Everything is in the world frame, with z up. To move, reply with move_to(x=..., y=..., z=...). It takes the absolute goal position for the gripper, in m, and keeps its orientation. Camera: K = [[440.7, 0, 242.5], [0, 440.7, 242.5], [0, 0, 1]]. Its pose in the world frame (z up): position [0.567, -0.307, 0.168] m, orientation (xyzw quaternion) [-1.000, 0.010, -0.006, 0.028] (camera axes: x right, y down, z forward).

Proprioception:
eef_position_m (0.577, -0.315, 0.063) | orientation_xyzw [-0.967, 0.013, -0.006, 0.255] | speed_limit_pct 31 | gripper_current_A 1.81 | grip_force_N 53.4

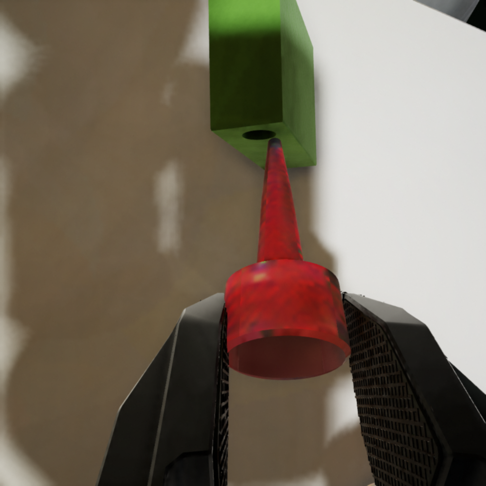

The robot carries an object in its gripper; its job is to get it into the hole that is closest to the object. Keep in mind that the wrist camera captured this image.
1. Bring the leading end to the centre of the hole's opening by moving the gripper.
move_to(x=0.573, y=-0.312, z=0.061)

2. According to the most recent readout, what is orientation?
[-0.967, 0.013, -0.006, 0.255]

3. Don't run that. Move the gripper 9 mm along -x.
move_to(x=0.568, y=-0.315, z=0.063)
